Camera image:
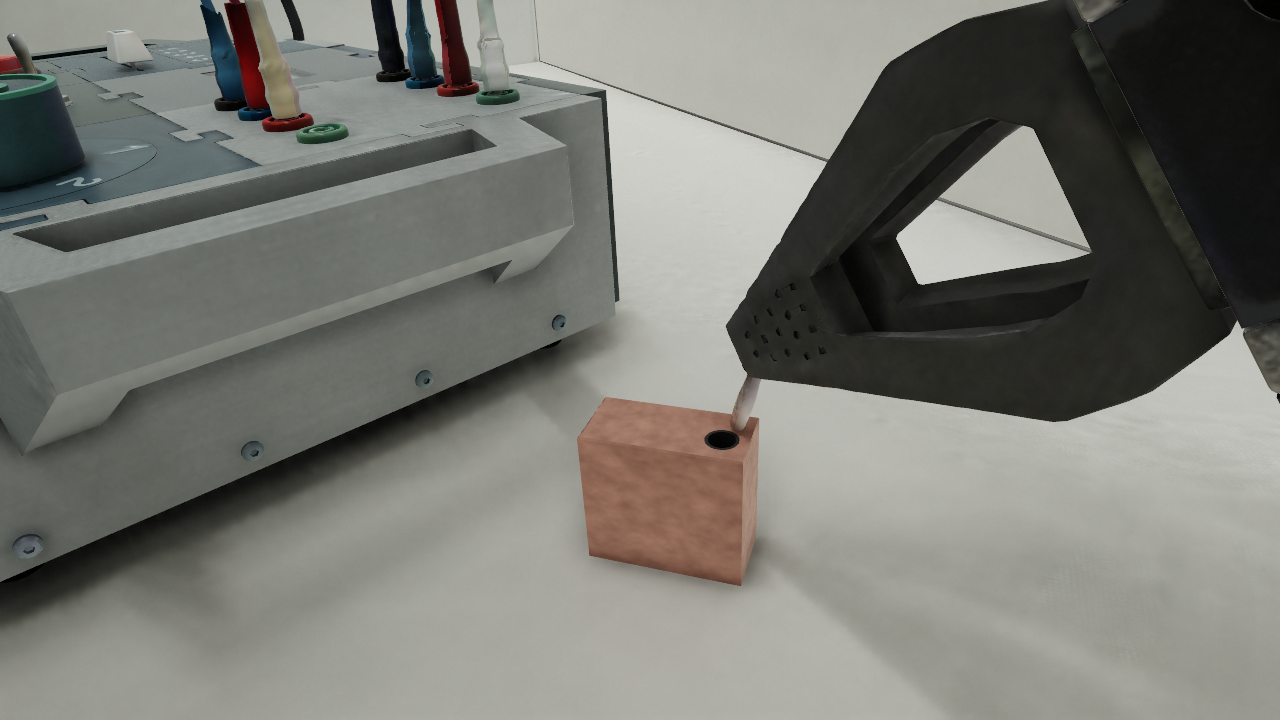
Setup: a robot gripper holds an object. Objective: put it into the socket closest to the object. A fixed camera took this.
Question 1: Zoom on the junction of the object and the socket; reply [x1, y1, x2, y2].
[690, 350, 790, 450]
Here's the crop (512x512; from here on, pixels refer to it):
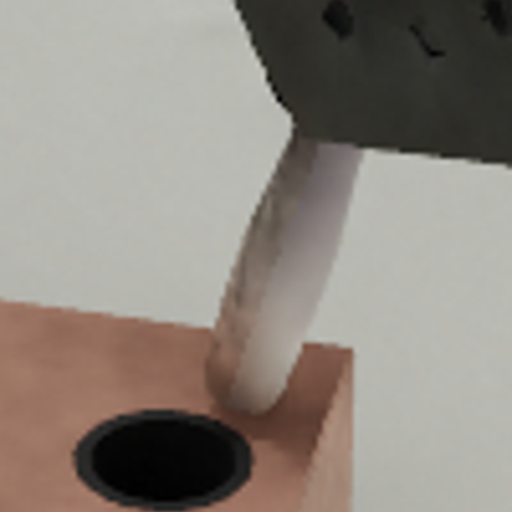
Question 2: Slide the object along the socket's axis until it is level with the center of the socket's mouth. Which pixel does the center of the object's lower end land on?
(236, 414)
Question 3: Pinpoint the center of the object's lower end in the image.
(236, 399)
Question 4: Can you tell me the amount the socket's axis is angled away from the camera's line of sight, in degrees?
55 deg
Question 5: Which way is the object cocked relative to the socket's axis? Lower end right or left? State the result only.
Left
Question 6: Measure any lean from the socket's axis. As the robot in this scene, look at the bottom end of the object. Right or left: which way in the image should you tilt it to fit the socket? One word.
right
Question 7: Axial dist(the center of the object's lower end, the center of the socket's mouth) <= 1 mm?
Yes
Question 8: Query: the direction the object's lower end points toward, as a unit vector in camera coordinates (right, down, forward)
[-0.19, 0.84, 0.50]
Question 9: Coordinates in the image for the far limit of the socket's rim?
(164, 418)
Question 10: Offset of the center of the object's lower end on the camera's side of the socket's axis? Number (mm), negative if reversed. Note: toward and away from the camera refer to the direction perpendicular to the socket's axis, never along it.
-3.5
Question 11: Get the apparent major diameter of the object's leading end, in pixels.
84 px
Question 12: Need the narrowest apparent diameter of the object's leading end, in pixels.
45 px
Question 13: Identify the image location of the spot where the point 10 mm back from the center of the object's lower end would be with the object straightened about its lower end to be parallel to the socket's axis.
(239, 203)
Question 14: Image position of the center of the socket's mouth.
(163, 459)
